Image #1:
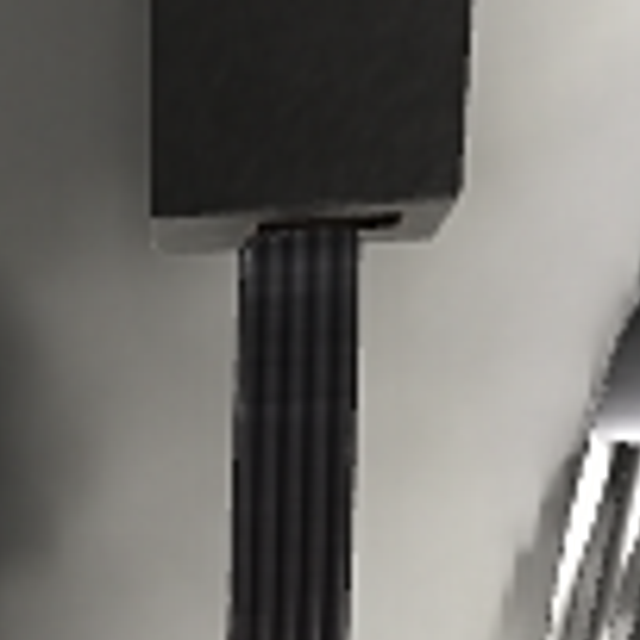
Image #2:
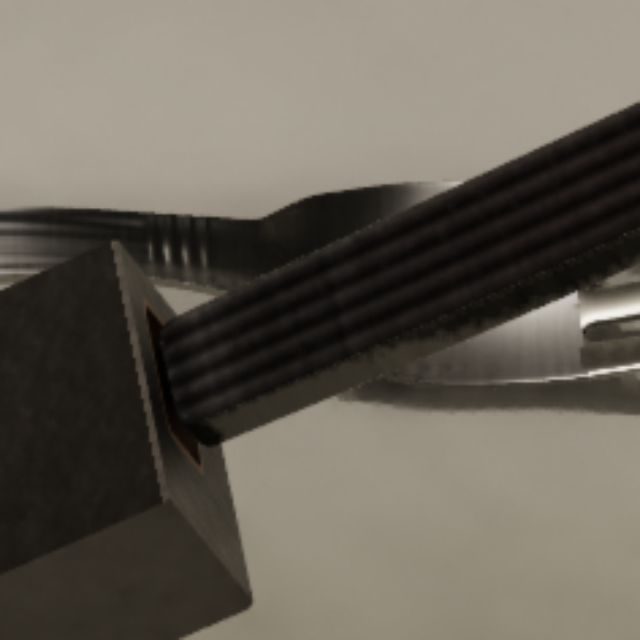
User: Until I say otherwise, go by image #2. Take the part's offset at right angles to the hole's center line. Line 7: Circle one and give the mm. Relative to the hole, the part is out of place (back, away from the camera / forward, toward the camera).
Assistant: Forward, toward the camera, 4.0 mm

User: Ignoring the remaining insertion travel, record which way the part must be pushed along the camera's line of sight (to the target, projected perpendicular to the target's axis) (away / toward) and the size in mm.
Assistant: Away, 4.0 mm
